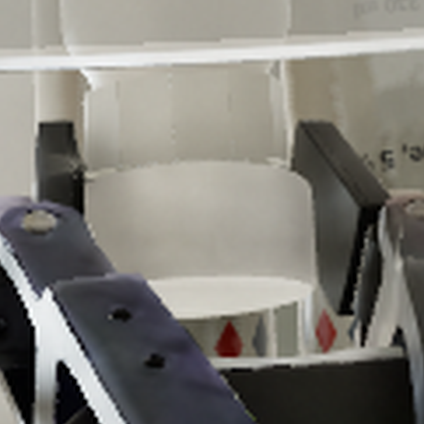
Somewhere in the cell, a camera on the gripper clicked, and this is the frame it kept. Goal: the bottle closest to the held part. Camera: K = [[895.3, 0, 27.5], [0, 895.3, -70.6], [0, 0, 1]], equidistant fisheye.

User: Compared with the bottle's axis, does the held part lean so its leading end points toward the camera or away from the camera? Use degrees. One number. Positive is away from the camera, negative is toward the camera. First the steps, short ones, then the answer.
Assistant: If it were straight, the held part would be seen about 87° from end-on
It's seen about 74° from end-on
Its back end leans 87 - 74 = 13° toward the camera, so its leading end points away from the camera
=> 13
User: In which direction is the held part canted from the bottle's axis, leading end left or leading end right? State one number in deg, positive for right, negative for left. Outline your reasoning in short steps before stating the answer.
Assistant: Leading end at (189, 199)
10 mm back along its center line: (191, 253)
If it were straight, that would be at (191, 254)
The difference has a component of 0.5 px left
At about 5.62 px/mm, that's 0.5 / 5.62 = 0.1 mm
Its back end leans asin(0.1 / 10) = 1° that way, so its leading end points right
=> 1
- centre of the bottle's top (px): (187, 171)
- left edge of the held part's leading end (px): (67, 205)
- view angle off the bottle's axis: 85°
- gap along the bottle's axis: 5.5 mm
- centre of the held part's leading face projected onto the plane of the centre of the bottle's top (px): (187, 169)
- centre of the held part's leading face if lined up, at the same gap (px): (188, 201)
